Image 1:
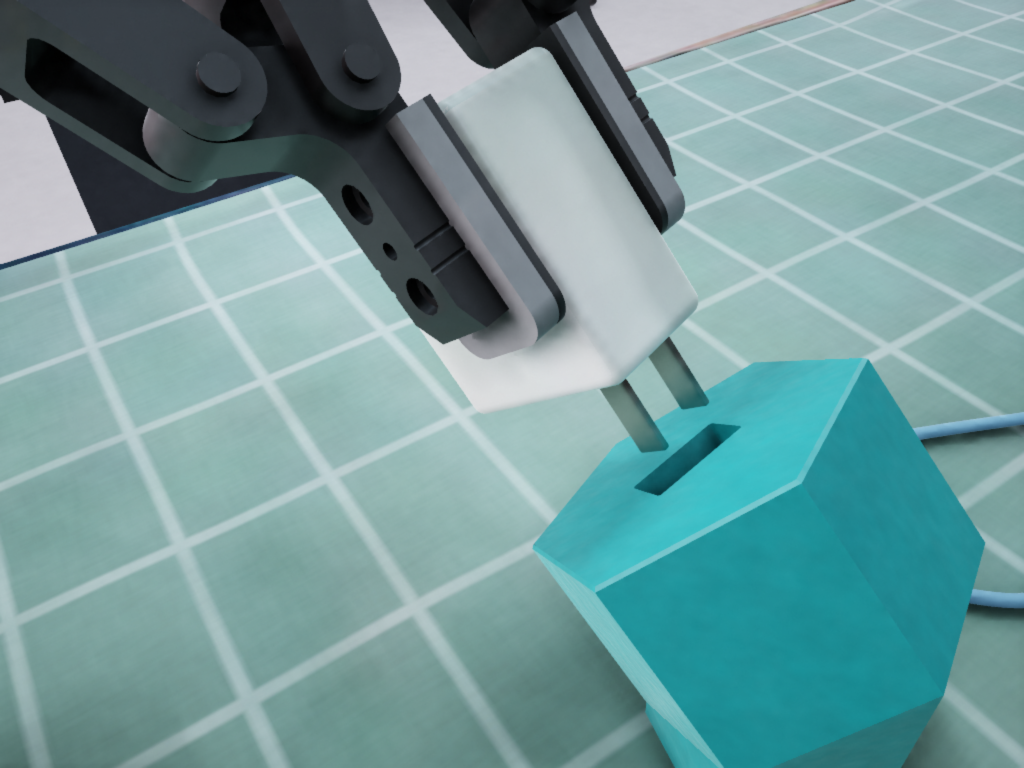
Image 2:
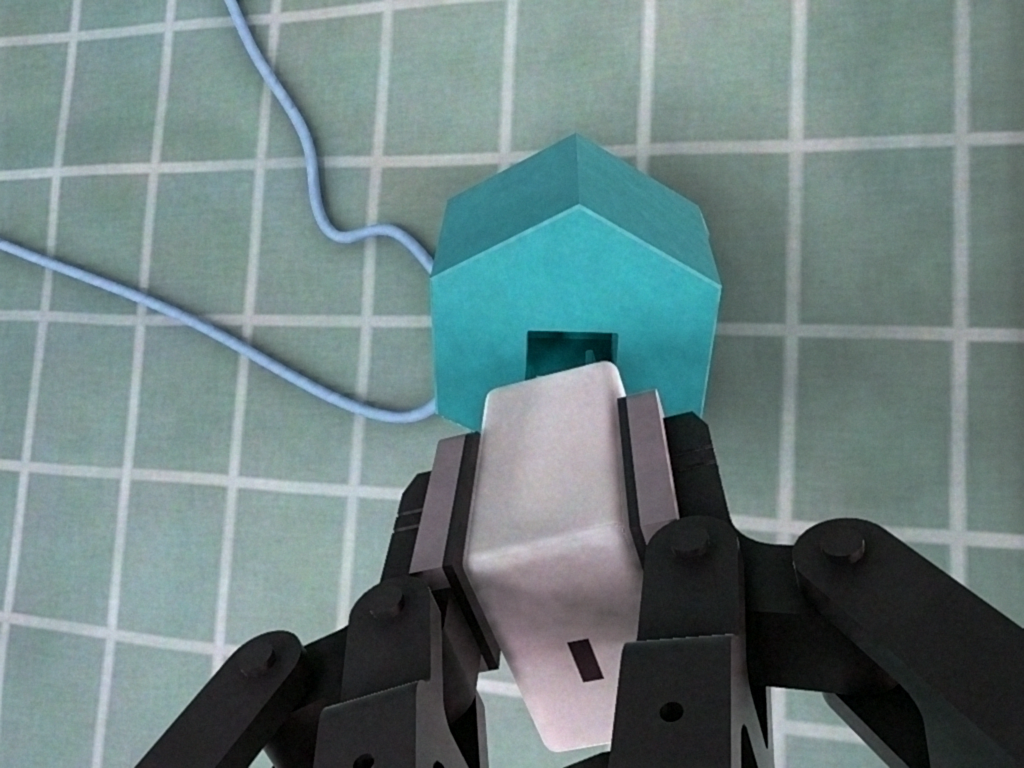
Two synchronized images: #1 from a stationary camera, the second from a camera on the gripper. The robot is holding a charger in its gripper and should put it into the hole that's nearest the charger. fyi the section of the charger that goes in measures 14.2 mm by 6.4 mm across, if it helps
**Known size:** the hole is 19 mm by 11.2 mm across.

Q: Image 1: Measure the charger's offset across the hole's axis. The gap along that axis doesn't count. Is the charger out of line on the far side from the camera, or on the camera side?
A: On the far side from the camera, 1 mm.

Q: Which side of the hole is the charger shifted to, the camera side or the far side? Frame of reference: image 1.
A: The far side, 1 mm.

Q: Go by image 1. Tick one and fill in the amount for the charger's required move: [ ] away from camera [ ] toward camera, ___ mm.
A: Toward camera, 1 mm

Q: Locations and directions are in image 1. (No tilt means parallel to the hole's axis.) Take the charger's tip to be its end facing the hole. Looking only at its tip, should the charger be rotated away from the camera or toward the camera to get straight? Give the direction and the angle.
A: Toward the camera, 3°

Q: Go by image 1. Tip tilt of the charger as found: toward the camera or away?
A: As found, the tip is tilted 3° away from the camera.

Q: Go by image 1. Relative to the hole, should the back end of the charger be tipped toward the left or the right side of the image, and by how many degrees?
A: Toward the left side, 2 degrees

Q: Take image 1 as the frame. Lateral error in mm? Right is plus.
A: 2 mm

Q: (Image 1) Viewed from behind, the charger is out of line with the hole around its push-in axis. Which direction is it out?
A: Counterclockwise
